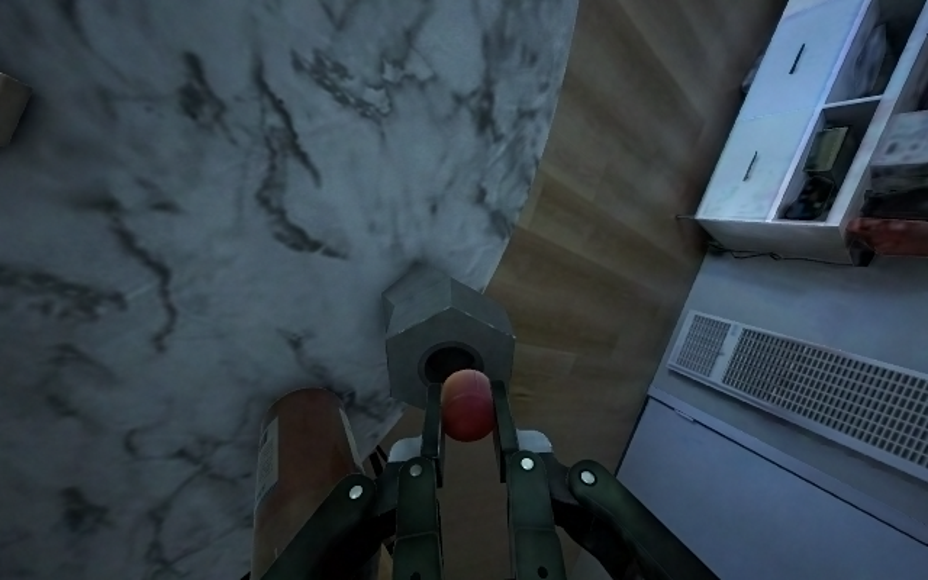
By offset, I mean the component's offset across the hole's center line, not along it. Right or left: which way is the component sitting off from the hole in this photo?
right
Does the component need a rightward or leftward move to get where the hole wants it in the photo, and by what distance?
Leftward, 7.4 mm
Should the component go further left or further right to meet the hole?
left
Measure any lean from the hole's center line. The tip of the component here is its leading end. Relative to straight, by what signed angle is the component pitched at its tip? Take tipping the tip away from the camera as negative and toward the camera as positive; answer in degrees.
-9°
